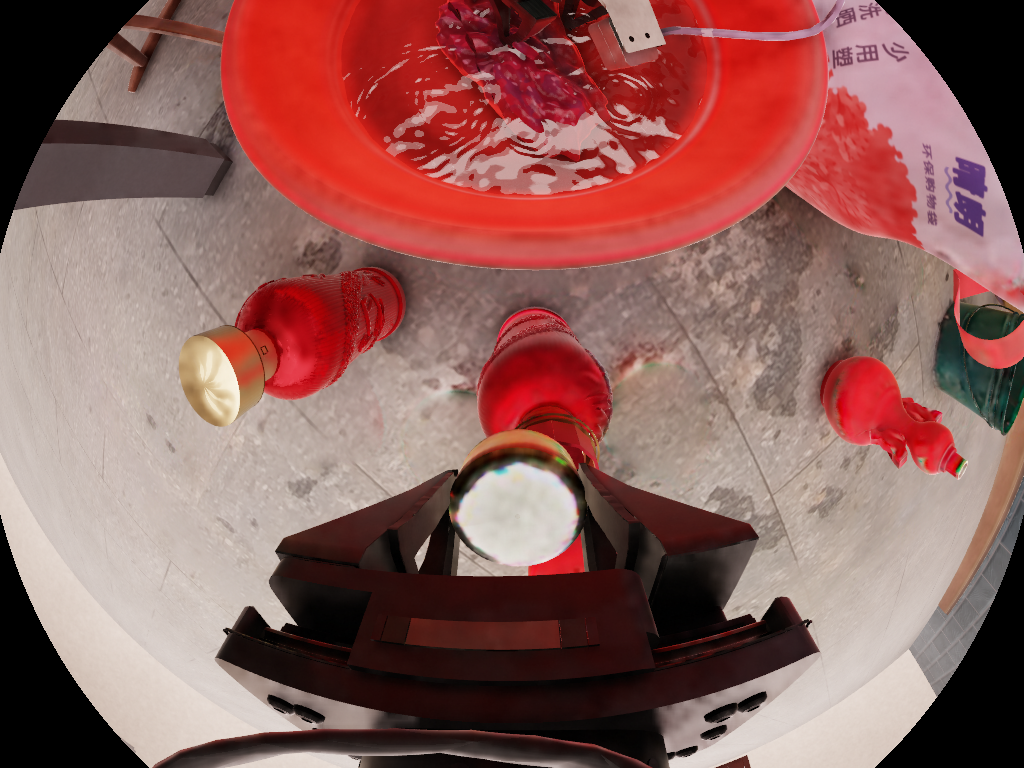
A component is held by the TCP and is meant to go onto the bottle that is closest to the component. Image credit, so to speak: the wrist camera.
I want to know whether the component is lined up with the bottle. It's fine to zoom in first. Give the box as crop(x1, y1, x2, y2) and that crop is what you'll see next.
crop(350, 320, 650, 620)
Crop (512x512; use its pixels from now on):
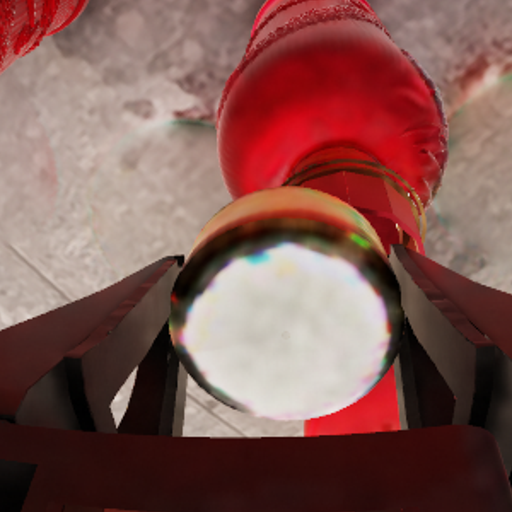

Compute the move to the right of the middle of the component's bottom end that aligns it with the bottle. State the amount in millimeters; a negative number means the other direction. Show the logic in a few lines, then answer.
Leading end at (288, 280), bottle at (348, 275)
Gap along the axis ≈ 10.7 mm
Pushed straight on, it lands at (288, 254)
Its miss has a component of 59.0 px to the left
Scale that way ≈ 4.11 px/mm
Offset = 59.0 / 4.11 = 14.4 mm
Answer: +14.4

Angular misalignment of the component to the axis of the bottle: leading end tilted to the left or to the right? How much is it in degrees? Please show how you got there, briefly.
Leading end at (288, 280)
20 mm back along its center line: (287, 323)
If it were straight, that would be at (287, 340)
The difference has a component of 1.5 px to the right
At about 5.05 px/mm, that's 1.5 / 5.05 = 0.3 mm
Its rear end leans asin(0.3 / 20) = 1° that way, so its leading end points to the left
Answer: Left, 1 degree

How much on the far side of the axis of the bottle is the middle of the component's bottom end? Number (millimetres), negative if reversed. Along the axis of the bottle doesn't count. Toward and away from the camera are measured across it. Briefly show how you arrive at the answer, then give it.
Leading end at (288, 280), bottle at (348, 275)
Gap along the axis ≈ 10.7 mm
Pushed straight on, it lands at (288, 254)
Its miss has a component of 25.7 px nearer to the camera
Scale that way ≈ 3.3 px/mm
Offset = 25.7 / 3.3 = 7.8 mm
Answer: -7.8

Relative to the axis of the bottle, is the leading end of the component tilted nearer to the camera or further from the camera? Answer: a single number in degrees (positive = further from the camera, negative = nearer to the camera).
+12
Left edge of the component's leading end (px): (188, 285)
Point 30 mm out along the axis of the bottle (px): (359, 360)
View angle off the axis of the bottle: 37 degrees
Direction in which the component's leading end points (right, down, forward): [0.02, -0.17, 0.99]
